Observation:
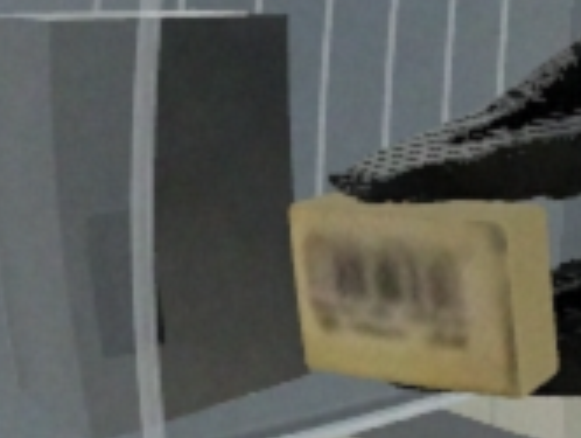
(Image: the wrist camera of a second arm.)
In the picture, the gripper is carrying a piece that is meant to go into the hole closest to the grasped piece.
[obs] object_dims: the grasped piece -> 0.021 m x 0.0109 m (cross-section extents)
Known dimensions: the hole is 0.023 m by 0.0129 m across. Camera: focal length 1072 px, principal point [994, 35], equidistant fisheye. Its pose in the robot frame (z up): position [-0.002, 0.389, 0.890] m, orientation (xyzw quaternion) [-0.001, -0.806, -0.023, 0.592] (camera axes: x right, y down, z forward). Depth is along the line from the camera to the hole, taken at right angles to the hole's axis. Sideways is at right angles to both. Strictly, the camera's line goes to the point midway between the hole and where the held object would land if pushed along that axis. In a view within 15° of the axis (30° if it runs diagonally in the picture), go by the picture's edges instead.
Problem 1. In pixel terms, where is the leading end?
[318, 279]
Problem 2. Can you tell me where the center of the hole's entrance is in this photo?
[125, 283]
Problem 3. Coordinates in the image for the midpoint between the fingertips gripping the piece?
[357, 279]
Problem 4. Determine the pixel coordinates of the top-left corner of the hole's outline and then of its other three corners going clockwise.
[84, 217], [151, 206], [166, 344], [103, 360]
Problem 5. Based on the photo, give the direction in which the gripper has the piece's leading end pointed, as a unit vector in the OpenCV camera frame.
[-1.00, 0.00, 0.04]
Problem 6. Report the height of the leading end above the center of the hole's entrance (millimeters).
53 mm
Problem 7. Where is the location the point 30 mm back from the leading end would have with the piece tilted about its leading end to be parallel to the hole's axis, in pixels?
[480, 326]
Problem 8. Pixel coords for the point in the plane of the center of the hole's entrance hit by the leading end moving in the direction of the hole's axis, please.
[135, 216]
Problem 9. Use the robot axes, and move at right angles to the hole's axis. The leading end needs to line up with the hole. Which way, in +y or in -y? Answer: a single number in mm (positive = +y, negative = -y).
10
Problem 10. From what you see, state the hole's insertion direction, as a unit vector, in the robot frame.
[0.00, 0.00, -1.00]
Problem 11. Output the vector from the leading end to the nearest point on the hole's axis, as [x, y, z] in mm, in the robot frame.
[3.3, 10.3, 0.0]
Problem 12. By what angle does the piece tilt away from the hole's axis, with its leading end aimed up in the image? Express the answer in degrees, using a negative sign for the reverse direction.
-9
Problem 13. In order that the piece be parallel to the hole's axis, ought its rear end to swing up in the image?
no
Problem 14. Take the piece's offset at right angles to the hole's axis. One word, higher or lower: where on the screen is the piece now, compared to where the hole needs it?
higher
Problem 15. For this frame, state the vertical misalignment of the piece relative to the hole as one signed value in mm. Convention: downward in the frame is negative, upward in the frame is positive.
+11 mm
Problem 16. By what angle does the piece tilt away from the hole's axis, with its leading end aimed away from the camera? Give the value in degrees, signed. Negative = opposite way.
-13
